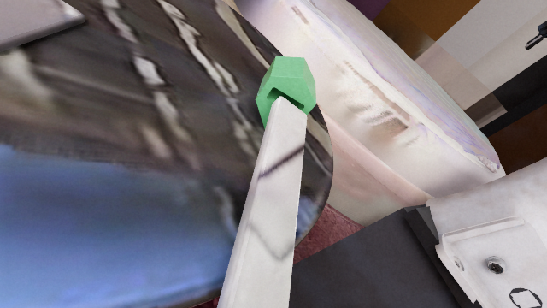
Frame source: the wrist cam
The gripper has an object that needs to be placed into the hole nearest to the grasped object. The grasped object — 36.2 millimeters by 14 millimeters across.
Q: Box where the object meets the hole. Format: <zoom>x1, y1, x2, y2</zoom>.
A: <zoom>190, 40, 390, 240</zoom>
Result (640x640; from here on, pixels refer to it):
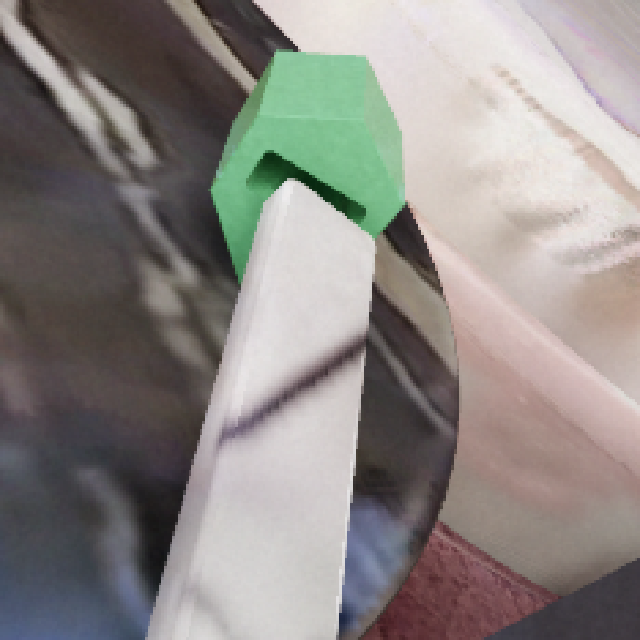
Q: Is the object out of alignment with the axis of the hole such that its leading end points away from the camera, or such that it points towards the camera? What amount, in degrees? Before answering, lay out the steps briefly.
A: Leading end at (321, 219)
50 mm back along its center line: (300, 331)
If it were straight, that would be at (309, 318)
The difference has a component of 15.7 px away from the camera
At about 2.96 px/mm, that's 15.7 / 2.96 = 5.3 mm
Its rear end leans asin(5.3 / 50) = 6° that way, so its leading end points towards the camera
Answer: towards, 6 degrees
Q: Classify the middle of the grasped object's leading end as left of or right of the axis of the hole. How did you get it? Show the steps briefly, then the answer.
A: Leading end at (321, 219), hole at (306, 198)
Gap along the axis ≈ 4.5 mm
Pushed straight in, it lands at (322, 211)
Its miss has a component of 17.5 px right
Scale that way ≈ 3.2 px/mm
Offset = 17.5 / 3.2 = 5.5 mm
Answer: right
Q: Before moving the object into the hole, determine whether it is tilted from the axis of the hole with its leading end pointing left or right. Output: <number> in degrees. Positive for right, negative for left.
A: 2
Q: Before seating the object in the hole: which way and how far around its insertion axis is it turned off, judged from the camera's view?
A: clockwise 8°
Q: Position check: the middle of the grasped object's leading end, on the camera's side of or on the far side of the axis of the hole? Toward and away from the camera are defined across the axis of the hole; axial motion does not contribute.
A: far side
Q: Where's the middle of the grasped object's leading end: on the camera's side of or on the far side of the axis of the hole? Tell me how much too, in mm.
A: far side, 4.0 mm
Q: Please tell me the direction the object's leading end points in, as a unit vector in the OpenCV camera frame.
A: [0.16, -0.73, 0.67]
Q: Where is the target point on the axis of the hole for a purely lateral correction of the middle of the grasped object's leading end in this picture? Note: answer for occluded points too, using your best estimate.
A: (305, 205)
